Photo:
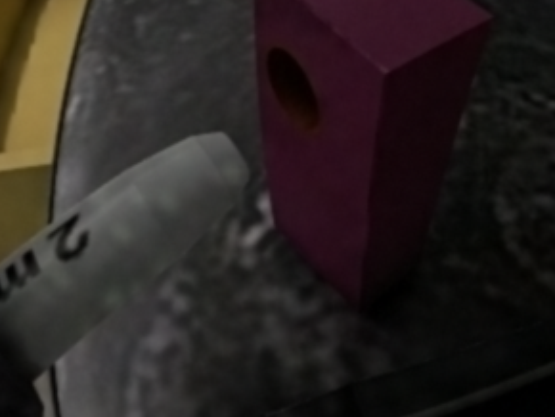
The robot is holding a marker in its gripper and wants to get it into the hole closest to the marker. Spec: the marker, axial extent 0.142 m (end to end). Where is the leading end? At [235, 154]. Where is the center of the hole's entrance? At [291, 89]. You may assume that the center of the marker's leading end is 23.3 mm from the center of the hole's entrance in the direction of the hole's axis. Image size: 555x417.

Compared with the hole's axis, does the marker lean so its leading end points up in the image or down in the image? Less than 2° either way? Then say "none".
Up
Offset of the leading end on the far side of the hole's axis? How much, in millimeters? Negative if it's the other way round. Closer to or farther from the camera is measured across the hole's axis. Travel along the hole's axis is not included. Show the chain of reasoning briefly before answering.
Leading end at [235, 154], hole at [291, 89]
Gap along the axis ≈ 23.3 mm
Pushed straight in, it lands at [324, 101]
Its miss has a component of 23.9 px towards the camera
Scale that way ≈ 1.88 px/mm
Offset = 23.9 / 1.88 = 12.7 mm
So: -12.7
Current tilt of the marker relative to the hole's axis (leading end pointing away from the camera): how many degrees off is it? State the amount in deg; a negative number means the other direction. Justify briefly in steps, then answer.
If it were straight, the marker would be seen about 74° from end-on
It's seen about 78° from end-on
Its rear end leans 78 - 74 = 4° away from the camera, so its leading end points towards the camera
So: -4
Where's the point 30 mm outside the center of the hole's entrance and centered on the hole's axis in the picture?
[183, 150]
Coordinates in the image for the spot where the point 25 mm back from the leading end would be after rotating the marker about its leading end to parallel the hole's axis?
[131, 221]
